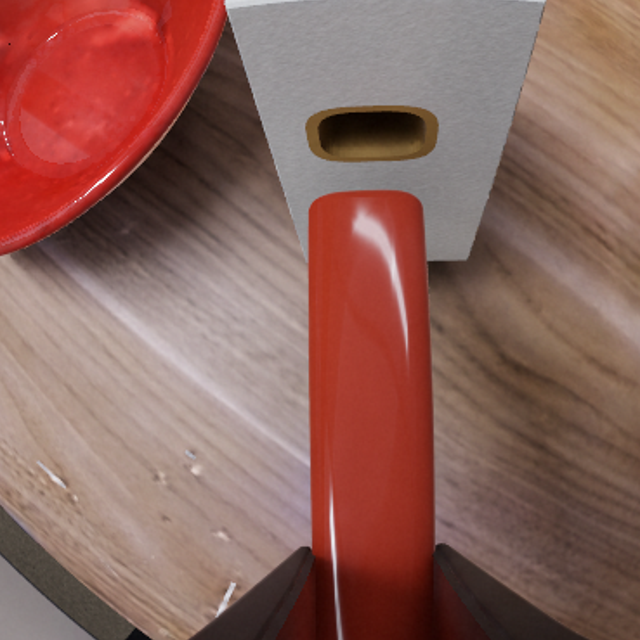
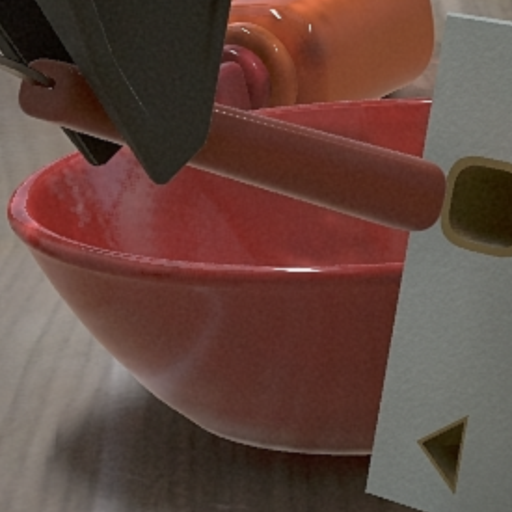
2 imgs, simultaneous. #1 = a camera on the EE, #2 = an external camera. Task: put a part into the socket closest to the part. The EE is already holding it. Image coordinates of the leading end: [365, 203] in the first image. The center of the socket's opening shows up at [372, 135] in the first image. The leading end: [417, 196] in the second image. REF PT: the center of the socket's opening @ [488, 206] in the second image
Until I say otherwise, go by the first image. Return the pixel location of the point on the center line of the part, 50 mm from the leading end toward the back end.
[373, 490]
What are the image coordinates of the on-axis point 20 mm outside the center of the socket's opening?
[374, 222]
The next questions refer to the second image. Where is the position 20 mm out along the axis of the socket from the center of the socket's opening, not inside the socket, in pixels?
[406, 195]
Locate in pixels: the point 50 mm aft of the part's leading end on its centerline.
[208, 139]
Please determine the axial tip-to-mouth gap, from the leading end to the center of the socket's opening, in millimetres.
15.9 mm
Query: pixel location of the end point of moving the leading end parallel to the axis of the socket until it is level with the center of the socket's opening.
[482, 205]
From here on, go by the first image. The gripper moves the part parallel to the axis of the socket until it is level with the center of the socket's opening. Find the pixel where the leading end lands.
[364, 135]
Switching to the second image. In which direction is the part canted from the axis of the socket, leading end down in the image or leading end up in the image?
Down
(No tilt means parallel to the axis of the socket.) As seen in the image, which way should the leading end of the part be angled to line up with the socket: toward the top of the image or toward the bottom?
top
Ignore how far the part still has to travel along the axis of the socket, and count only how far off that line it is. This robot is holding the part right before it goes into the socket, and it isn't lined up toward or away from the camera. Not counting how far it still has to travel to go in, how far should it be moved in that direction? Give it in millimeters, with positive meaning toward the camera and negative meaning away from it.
+1.6 mm
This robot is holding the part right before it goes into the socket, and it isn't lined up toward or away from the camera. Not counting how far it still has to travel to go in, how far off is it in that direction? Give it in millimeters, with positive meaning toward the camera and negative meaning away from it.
-1.6 mm
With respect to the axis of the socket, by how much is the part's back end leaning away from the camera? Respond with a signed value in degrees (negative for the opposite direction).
-1.3
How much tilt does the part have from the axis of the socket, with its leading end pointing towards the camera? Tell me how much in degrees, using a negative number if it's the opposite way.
-1.3
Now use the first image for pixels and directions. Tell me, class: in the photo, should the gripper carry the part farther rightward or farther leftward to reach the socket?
It should carry it farther rightward.
